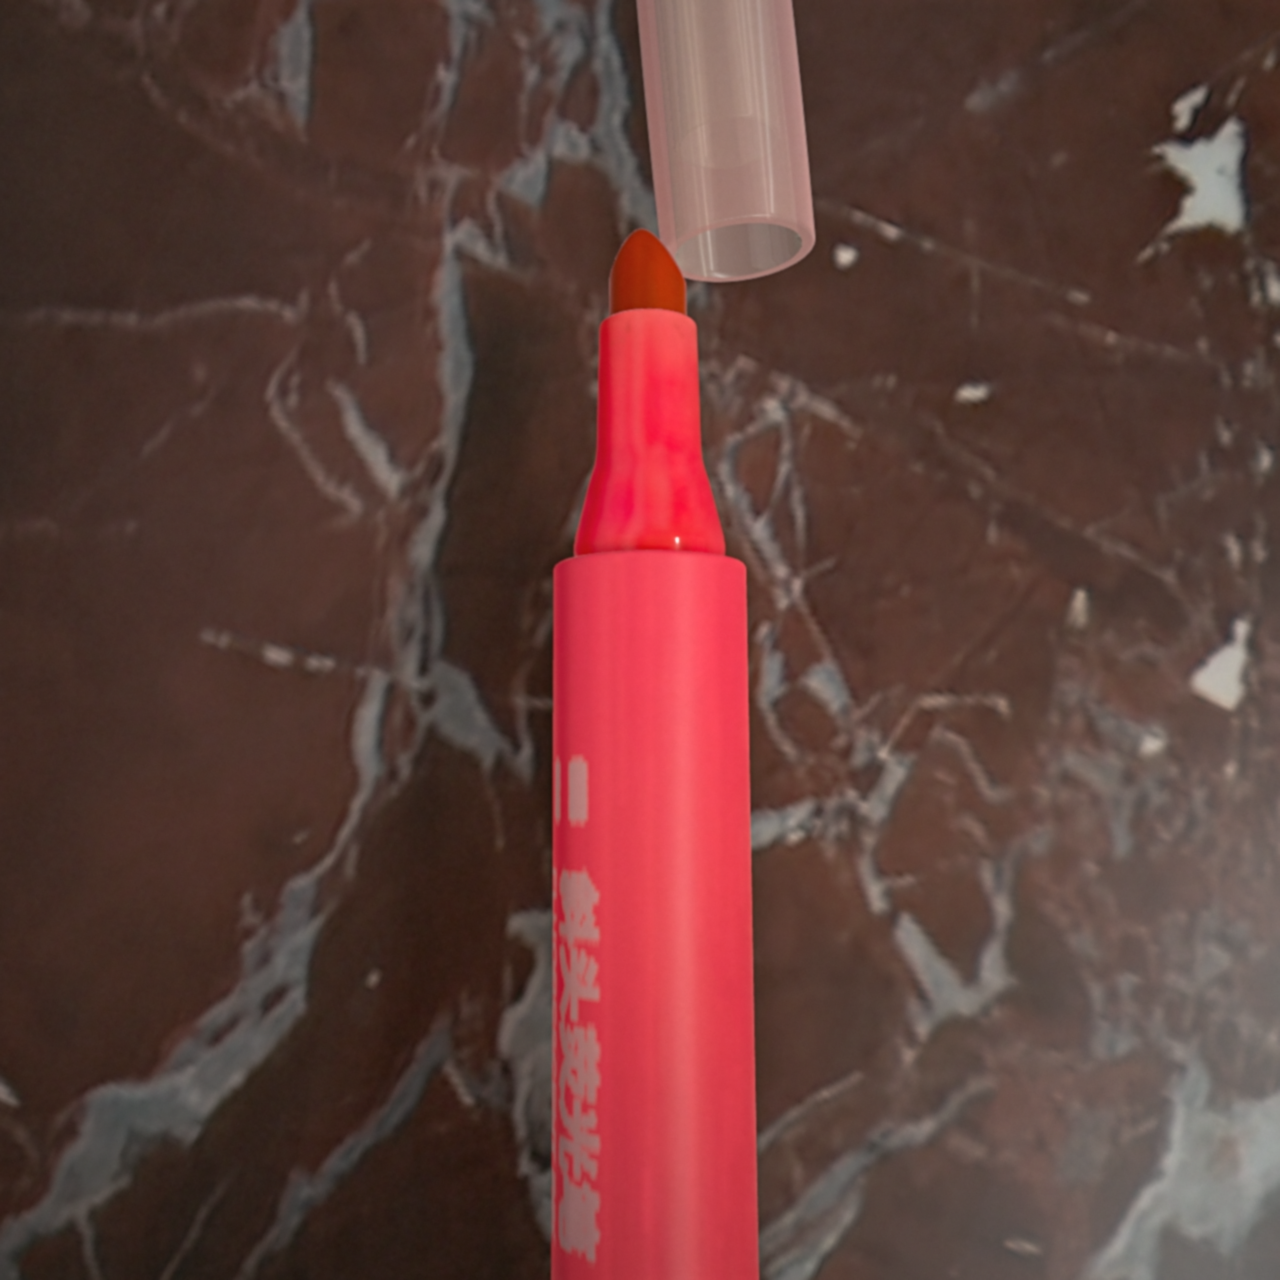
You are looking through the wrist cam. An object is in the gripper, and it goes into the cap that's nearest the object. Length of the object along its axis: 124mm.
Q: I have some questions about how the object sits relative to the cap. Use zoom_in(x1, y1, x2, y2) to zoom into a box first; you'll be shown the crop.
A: zoom_in(200, 0, 870, 670)
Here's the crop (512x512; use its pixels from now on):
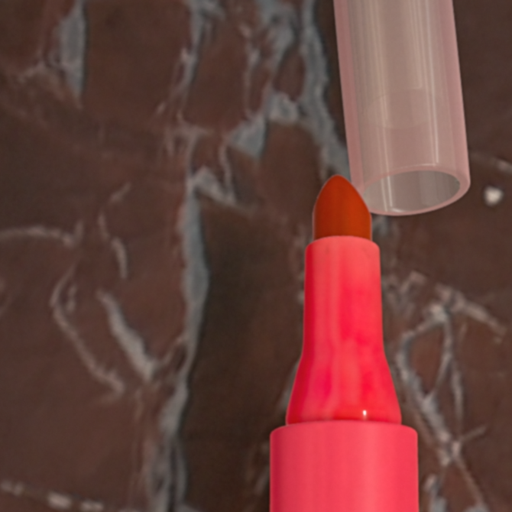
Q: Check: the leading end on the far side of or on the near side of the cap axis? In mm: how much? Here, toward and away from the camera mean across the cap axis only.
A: 17.0 mm to the near side
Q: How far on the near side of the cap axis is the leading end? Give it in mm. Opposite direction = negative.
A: 17.0
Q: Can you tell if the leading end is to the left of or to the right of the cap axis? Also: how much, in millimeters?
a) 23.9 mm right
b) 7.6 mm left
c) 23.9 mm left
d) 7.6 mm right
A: b
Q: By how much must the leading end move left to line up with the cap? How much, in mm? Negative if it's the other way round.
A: -7.6
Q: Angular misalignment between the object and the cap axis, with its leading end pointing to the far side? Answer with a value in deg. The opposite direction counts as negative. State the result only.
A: 0.9
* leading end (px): (341, 184)
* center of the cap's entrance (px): (411, 192)
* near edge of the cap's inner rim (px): (410, 172)
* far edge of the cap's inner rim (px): (411, 210)
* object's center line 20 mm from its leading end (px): (343, 372)
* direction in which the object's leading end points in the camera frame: [-0.01, -0.99, 0.11]
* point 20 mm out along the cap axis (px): (427, 352)
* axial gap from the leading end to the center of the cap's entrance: 5.4 mm
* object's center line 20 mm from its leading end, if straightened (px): (359, 372)
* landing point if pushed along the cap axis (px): (337, 134)
